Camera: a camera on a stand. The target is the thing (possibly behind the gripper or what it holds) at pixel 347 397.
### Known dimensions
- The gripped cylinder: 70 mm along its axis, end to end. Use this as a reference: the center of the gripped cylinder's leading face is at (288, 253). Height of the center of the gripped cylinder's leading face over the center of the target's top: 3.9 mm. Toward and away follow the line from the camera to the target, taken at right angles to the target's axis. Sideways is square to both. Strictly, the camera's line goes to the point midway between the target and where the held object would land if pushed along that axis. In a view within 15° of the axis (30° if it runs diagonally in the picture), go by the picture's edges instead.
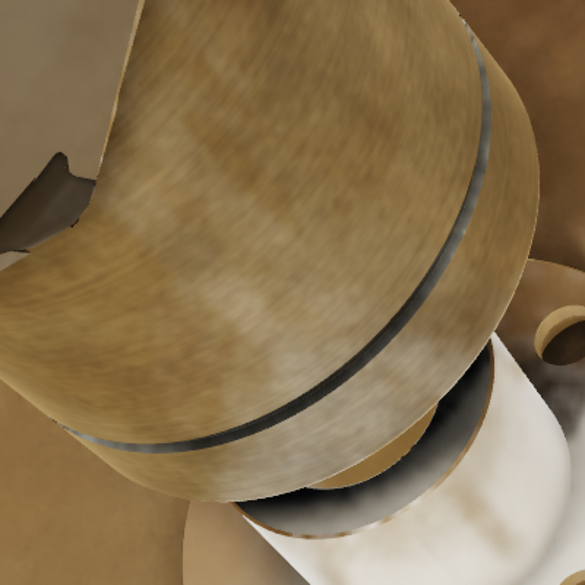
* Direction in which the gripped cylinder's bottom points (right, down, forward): [0.48, 0.41, 0.77]
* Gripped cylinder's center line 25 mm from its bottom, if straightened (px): (161, 96)
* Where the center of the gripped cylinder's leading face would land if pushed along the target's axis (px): (306, 276)
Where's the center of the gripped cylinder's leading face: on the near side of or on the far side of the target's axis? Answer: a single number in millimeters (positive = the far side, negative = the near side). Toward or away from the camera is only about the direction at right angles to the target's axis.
14
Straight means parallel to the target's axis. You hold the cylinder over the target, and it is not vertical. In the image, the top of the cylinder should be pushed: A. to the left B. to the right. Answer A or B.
B
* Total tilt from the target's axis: 4 degrees
